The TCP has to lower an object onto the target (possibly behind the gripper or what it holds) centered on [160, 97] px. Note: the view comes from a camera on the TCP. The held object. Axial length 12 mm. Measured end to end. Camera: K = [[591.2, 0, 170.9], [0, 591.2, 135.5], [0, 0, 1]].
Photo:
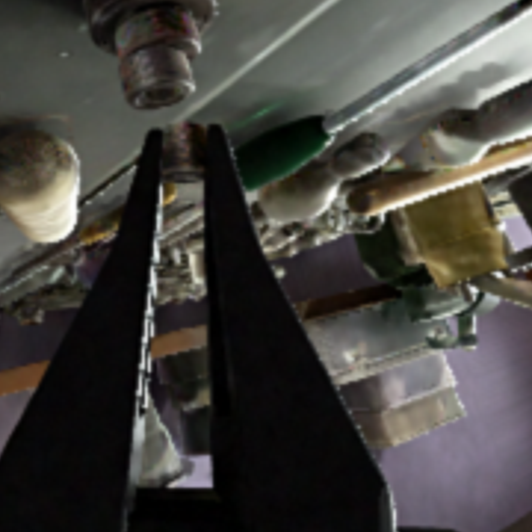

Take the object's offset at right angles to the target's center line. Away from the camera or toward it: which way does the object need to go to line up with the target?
toward
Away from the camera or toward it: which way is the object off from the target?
away
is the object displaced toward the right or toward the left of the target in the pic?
toward the right
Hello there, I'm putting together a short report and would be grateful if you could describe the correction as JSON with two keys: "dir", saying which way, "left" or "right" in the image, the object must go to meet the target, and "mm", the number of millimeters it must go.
{"dir": "left", "mm": 3.9}
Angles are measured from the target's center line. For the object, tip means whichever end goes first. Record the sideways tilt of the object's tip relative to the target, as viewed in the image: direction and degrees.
Right, 14°
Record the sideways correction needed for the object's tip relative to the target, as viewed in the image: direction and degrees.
Left, 14°
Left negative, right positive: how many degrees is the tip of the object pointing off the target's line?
14°
